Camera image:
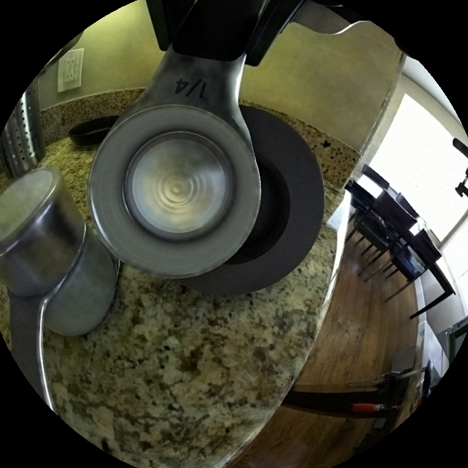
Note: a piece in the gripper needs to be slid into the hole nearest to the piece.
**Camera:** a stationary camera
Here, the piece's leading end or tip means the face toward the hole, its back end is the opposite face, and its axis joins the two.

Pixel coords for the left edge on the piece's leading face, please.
(123, 193)
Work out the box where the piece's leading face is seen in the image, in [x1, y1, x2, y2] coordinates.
[123, 128, 237, 242]
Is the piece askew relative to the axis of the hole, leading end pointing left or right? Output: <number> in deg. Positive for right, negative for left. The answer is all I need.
-5
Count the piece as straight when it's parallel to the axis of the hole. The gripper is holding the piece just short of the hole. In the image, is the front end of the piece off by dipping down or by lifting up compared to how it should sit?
up
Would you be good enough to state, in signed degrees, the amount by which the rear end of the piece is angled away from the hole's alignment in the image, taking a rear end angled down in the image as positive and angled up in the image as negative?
+4°
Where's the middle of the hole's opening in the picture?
(231, 209)
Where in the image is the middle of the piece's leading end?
(177, 187)
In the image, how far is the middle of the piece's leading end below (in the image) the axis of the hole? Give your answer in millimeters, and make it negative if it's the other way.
-12.4
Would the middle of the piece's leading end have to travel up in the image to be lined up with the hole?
no
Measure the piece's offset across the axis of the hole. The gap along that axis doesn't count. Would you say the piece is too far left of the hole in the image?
Yes
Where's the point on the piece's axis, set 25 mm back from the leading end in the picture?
(166, 198)
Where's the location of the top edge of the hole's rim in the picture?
(230, 146)
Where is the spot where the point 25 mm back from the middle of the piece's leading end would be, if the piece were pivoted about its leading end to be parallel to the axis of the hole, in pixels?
(158, 193)
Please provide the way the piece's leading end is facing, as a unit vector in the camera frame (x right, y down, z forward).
[-0.16, -0.39, 0.91]
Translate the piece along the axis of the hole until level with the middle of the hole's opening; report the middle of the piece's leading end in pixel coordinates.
(181, 186)
